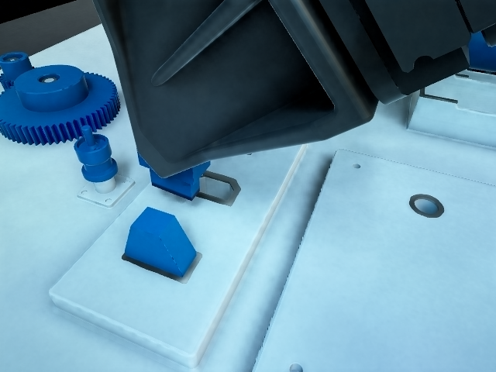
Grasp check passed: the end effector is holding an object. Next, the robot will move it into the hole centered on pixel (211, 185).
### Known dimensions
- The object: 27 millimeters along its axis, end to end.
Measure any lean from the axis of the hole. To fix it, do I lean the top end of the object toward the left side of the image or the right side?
Left side
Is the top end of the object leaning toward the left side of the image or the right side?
Right side
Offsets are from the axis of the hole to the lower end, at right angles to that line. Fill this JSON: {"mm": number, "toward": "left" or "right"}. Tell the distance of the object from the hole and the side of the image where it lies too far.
{"mm": 12.9, "toward": "left"}
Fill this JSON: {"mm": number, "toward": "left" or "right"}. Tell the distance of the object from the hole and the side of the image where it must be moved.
{"mm": 12.9, "toward": "right"}
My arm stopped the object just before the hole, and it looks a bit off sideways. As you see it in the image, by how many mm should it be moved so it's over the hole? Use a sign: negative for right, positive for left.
-12.9 mm
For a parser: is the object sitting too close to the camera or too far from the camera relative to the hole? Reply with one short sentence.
It is too close to the camera.
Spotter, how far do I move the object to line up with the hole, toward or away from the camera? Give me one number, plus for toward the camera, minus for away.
-7.7 mm
